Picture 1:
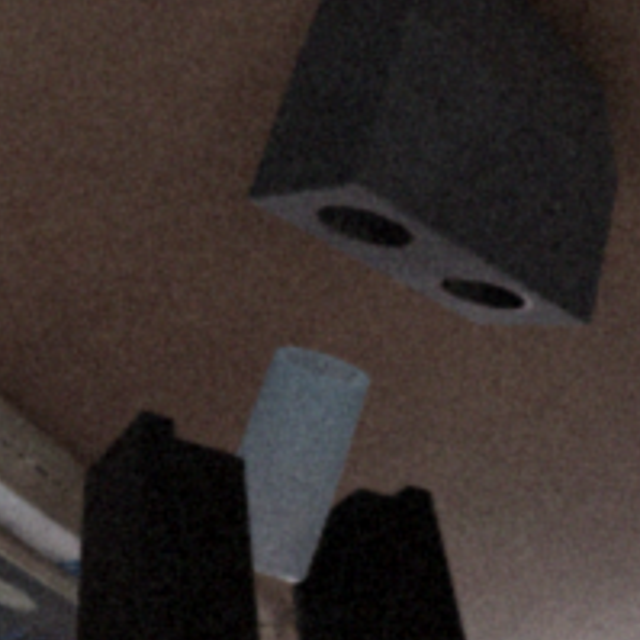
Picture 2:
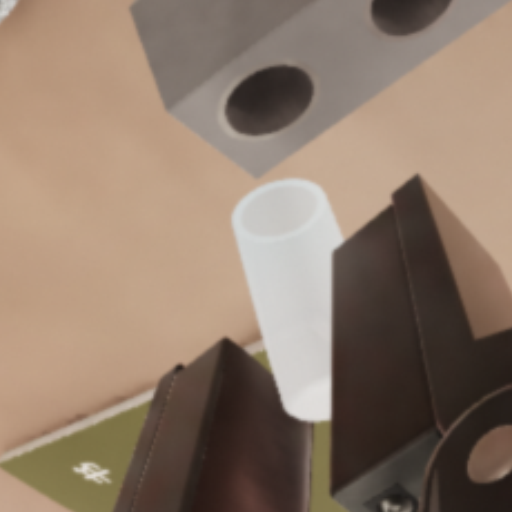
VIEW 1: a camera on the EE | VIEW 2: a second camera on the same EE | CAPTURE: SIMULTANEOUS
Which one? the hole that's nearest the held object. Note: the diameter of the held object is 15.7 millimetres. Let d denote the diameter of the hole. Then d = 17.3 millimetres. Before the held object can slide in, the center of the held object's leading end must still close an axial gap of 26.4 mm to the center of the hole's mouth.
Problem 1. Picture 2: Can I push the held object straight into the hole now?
No. Tilt the held object's tail end 5 degrees right and 3 degrees to the far side, pivoting on its leading end. Move the held object 6.7 mm right and 5.3 mm to the far side. Then push it straight in.
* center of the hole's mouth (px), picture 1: (365, 227)
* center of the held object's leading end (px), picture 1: (321, 366)
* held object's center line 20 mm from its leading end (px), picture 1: (279, 489)
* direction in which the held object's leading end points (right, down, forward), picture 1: [0.33, -0.82, 0.46]
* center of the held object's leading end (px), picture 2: (279, 212)
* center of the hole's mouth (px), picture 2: (269, 101)
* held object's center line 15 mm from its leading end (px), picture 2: (305, 290)
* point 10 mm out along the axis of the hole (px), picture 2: (289, 139)
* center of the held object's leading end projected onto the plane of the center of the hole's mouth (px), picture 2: (228, 100)
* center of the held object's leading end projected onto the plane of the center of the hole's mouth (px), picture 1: (370, 211)
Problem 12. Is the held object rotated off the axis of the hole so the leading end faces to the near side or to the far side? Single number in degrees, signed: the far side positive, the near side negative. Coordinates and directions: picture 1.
6
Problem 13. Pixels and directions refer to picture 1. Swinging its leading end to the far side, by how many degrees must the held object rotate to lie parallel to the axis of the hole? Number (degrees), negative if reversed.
-6
